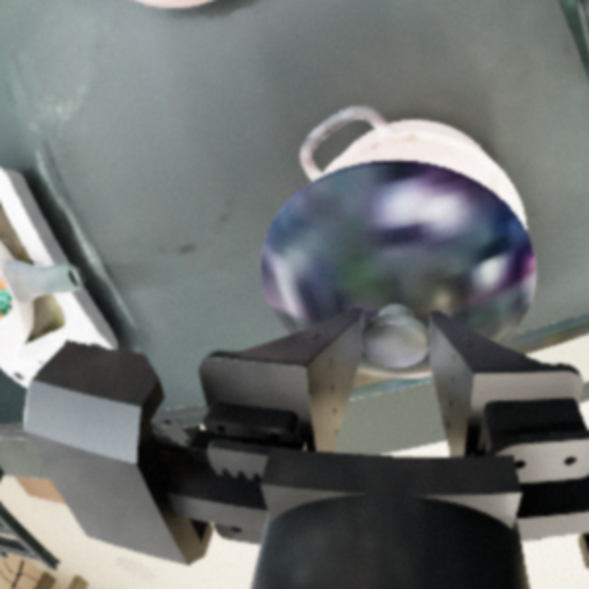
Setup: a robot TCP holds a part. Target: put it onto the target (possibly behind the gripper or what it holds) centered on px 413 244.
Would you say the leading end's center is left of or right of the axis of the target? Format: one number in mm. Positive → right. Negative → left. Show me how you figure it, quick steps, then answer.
Leading end at (398, 285), target at (413, 244)
Gap along the axis ≈ 39.6 mm
Pushed straight on, it lands at (401, 245)
Its miss has a component of 12.2 px left
Scale that way ≈ 2.08 px/mm
Offset = 12.2 / 2.08 = 5.9 mm
Final answer: -5.9
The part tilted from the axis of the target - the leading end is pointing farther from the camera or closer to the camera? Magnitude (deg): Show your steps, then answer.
If it were straight, the part would be seen about 29° from end-on
It's seen about 40° from end-on
Its rear end leans 40 - 29 = 11° farther from the camera, so its leading end points closer to the camera
Final answer: closer, 11°
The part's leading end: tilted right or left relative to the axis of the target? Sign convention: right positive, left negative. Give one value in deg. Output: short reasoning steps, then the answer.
Leading end at (398, 285)
30 mm back along its center line: (395, 337)
If it were straight, that would be at (394, 325)
The difference has a component of 1.6 px right
At about 2.77 px/mm, that's 1.6 / 2.77 = 0.6 mm
Its rear end leans asin(0.6 / 30) = 1° that way, so its leading end points left
Final answer: -1
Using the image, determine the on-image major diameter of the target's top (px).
227 px
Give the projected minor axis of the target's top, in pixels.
206 px
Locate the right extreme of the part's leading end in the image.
(533, 289)
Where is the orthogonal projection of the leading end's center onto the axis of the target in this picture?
(412, 285)
